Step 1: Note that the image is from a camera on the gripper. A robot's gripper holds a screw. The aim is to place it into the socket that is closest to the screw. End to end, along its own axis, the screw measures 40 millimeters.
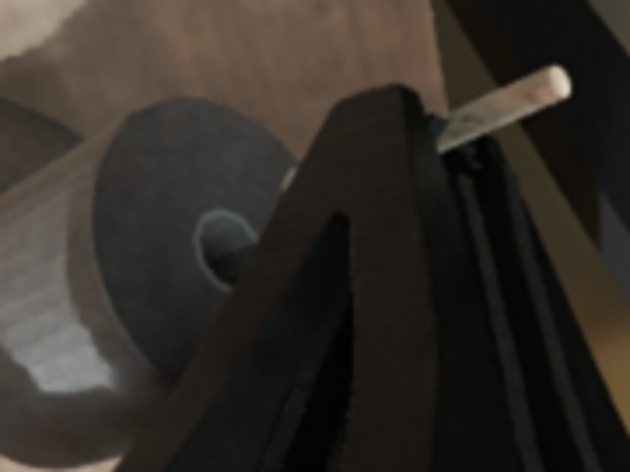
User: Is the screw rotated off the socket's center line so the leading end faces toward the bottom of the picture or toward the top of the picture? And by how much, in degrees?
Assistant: 1° up

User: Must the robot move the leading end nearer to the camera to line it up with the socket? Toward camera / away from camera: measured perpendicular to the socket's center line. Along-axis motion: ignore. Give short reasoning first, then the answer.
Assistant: Leading end at [302, 195], socket at [230, 251]
Gap along the axis ≈ 17.1 mm
Pushed straight in, it lands at [213, 237]
Its miss has a component of 9.5 px nearer to the camera
Scale that way ≈ 5.48 px/mm
Offset = 9.5 / 5.48 = 1.7 mm
So: no

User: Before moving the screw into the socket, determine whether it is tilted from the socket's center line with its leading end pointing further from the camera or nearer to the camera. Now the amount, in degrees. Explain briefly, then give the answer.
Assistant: Leading end at [302, 195]
30 mm back along its center line: [483, 115]
If it were straight, that would be at [499, 101]
The difference has a component of 18.3 px nearer to the camera
At about 4.92 px/mm, that's 18.3 / 4.92 = 3.7 mm
Its rear end leans asin(3.7 / 30) = 7° that way, so its leading end points further from the camera
So: 7° further
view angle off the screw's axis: 42°
